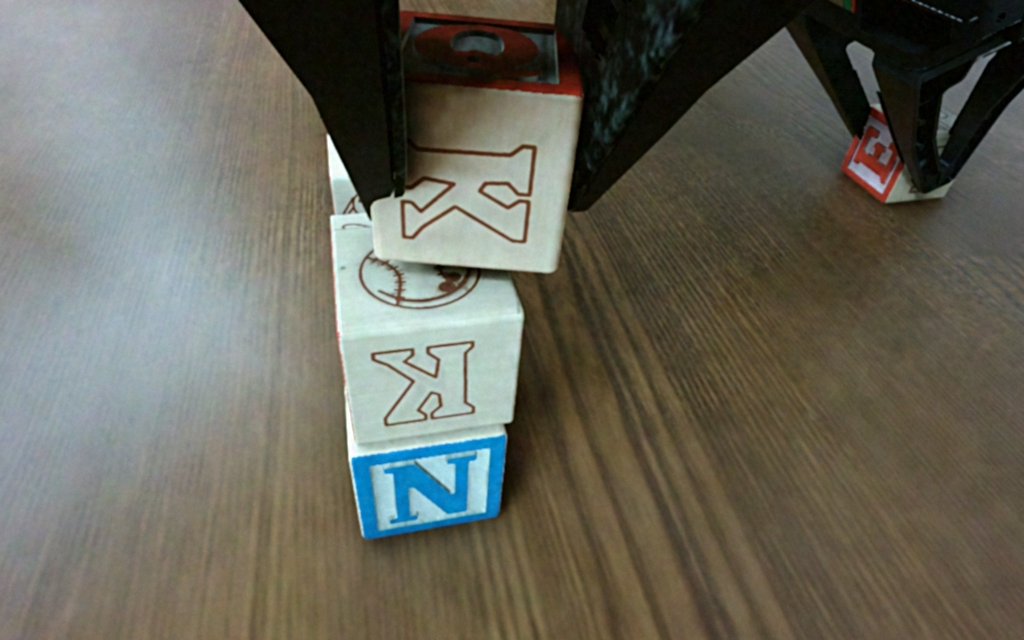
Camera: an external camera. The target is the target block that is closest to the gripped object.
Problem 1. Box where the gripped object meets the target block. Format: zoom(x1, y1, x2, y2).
zoom(240, 0, 690, 450)
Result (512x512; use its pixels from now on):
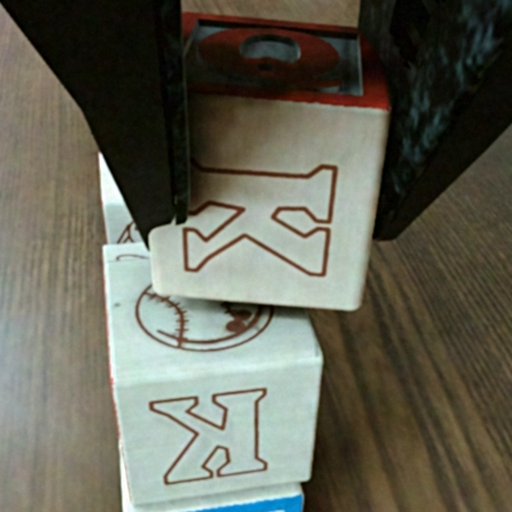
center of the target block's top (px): (206, 303)
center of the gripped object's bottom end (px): (264, 248)
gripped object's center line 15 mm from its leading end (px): (268, 159)
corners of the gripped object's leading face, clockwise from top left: (184, 194), (357, 208), (361, 313), (151, 297)
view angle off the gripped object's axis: 57 deg
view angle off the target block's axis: 52 deg
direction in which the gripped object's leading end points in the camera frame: [-0.08, 0.75, 0.66]
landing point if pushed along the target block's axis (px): (263, 278)

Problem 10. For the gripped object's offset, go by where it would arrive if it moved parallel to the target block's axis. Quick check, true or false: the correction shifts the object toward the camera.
True

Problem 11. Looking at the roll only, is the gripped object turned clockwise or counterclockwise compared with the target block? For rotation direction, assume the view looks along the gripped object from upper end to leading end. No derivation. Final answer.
clockwise

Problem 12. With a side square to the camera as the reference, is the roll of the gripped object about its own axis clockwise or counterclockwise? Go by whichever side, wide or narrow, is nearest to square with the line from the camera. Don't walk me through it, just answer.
clockwise

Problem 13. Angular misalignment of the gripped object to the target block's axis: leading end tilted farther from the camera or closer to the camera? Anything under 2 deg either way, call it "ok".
ok
